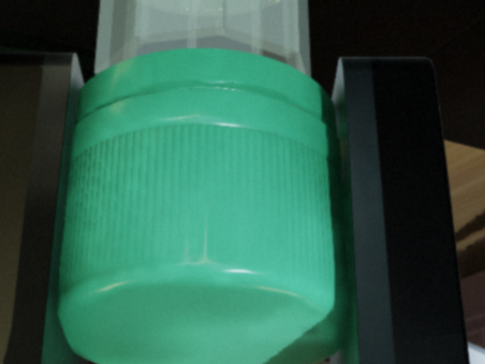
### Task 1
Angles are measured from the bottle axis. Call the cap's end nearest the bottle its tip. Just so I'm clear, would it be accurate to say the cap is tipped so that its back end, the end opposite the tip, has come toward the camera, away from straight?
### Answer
Yes

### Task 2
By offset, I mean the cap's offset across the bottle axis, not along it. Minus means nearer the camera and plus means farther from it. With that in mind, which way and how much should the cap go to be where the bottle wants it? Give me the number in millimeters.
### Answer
-0.7 mm

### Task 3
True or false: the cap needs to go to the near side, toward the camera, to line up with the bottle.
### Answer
True

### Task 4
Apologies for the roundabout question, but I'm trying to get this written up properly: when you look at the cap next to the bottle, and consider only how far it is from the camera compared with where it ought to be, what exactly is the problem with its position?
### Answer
It's too far from the camera
